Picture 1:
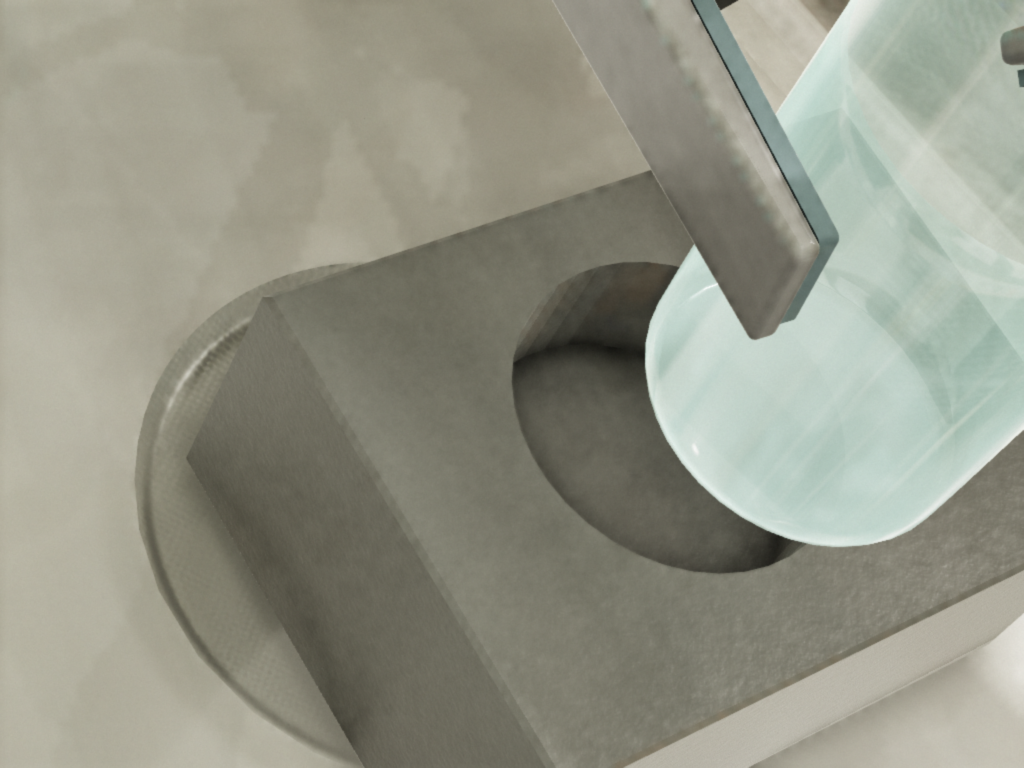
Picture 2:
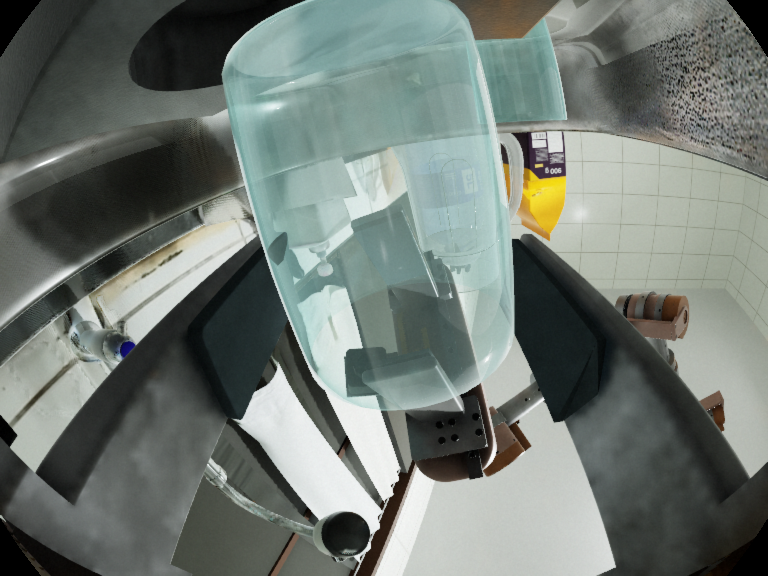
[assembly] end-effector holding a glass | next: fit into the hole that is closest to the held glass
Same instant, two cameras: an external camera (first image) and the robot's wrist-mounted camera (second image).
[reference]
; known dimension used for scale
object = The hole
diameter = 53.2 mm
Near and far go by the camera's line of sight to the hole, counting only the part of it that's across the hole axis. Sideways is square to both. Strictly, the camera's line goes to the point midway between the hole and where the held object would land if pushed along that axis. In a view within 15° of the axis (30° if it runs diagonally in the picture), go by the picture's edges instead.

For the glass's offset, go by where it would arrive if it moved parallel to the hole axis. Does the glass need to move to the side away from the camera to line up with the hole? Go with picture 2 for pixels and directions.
No
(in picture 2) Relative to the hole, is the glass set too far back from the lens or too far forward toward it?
Too far back from the lens, 1.2 mm.
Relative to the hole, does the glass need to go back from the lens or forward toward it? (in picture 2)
Forward toward the lens, 1.2 mm.
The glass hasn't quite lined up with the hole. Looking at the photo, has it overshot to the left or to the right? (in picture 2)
It has overshot to the right.
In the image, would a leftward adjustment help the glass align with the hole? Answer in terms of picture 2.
Yes
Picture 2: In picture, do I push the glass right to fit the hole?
No
